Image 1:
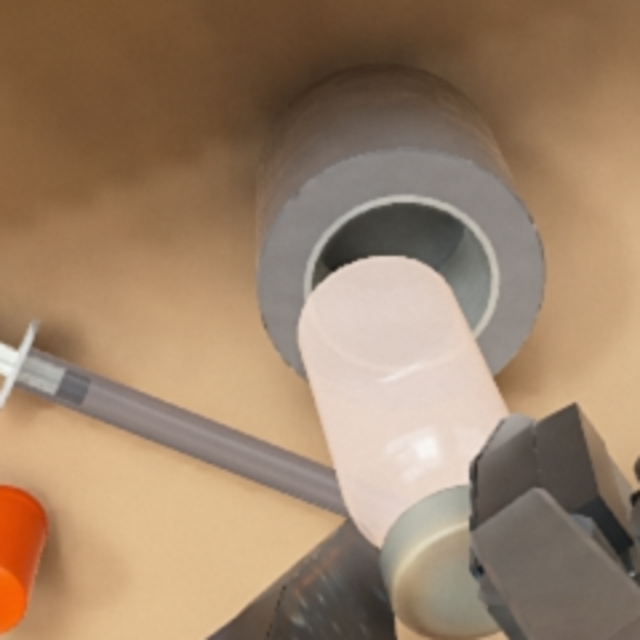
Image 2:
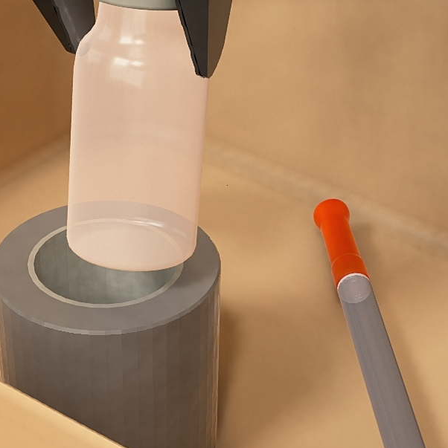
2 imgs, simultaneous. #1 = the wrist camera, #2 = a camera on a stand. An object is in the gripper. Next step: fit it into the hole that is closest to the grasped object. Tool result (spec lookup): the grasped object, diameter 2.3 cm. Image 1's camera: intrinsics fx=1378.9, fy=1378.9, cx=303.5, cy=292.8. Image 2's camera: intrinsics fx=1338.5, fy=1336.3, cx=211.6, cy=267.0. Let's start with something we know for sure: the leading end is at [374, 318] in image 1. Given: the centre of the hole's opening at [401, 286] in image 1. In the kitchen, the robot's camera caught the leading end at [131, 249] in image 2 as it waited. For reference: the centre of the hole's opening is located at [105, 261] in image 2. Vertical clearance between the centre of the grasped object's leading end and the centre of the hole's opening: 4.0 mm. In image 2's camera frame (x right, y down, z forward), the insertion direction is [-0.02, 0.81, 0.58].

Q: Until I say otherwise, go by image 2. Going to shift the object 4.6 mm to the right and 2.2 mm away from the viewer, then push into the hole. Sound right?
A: No. That move goes the wrong way. Swing the object's back end 4.6 degrees to the left and 12.3 degrees toward the viewer, pivoting on its leading end. Move the object 4.6 mm to the left and 2.2 mm away from the viewer. Then push it straight in.
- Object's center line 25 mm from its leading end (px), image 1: [417, 431]
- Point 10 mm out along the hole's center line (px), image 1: [408, 317]
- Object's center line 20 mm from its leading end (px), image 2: [137, 142]
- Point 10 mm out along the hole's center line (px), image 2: [104, 215]
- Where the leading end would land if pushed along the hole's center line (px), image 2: [131, 267]
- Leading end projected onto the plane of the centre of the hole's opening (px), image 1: [372, 306]
